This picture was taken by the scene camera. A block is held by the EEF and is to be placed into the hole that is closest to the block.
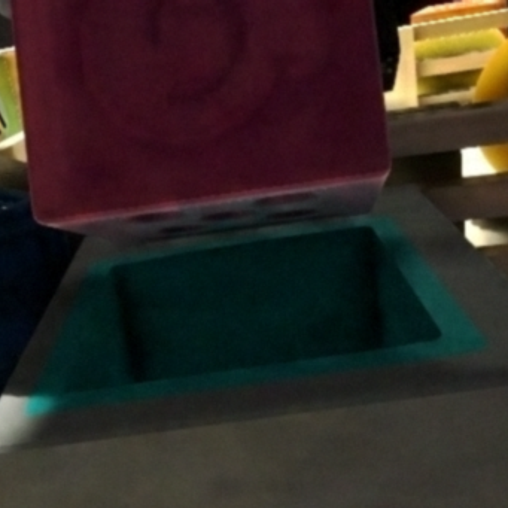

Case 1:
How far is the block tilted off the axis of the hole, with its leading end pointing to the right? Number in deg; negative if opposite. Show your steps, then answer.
Leading end at [228, 218]
30 mm back along its center line: [209, 51]
If it were straight, that would be at [199, 42]
The difference has a component of 8.4 px to the right
At about 5.92 px/mm, that's 8.4 / 5.92 = 1.4 mm
Its top leans asin(1.4 / 30) = 3° that way, so its leading end points to the left
=> -3
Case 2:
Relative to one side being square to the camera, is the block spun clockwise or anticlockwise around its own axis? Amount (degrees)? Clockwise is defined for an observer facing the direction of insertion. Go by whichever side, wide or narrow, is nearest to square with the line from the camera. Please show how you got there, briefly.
Across its leading end, its midline runs from [86, 238] to [381, 197]
Square to the camera, that would run from [82, 236] to [379, 200]
So it's rolled about 7° clockwise
=> Clockwise, 7°
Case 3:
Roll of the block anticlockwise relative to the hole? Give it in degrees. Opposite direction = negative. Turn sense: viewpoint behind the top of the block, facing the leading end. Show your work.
Across its leading end, its midline runs from [86, 238] to [381, 197]
Matched to the hole, that would run from [82, 237] to [380, 199]
So it's rolled about 6° clockwise
=> -6
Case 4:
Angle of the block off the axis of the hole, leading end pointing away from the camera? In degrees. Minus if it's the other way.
-23
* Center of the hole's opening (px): [241, 293]
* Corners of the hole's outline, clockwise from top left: [110, 264], [369, 223], [446, 339], [61, 394]
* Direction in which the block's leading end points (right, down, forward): [0.11, 0.99, -0.02]
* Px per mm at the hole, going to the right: 5.5
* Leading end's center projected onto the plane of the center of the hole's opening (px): [240, 293]
